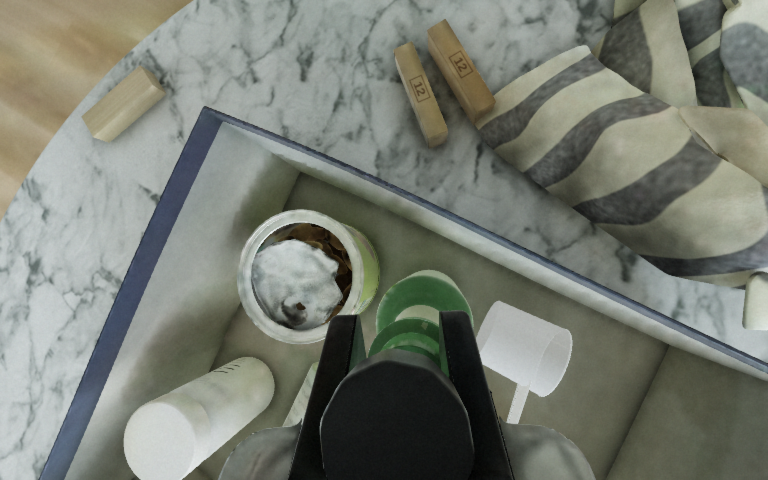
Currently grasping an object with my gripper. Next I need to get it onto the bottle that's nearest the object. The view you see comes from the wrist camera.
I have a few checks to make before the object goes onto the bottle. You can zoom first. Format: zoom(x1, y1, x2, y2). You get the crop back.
zoom(260, 230, 510, 480)
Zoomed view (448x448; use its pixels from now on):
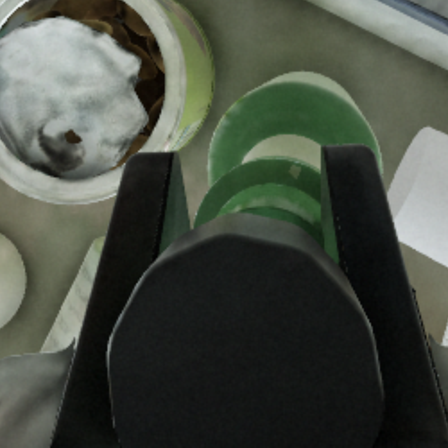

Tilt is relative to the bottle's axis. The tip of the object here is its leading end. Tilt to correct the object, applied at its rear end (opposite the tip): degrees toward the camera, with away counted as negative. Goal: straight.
-7°

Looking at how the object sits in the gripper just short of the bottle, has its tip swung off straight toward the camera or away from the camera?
Its tip has swung 7° away from the camera.

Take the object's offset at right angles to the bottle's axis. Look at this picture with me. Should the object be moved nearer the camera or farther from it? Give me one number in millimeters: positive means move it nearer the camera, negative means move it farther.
-3 mm

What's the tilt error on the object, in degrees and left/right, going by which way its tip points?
2° left

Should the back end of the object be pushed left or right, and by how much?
Left, 2°
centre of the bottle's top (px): [266, 279]
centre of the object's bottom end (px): [249, 324]
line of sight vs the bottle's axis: 21°
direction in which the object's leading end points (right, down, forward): [0.10, 0.17, 0.98]
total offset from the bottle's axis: 3 mm
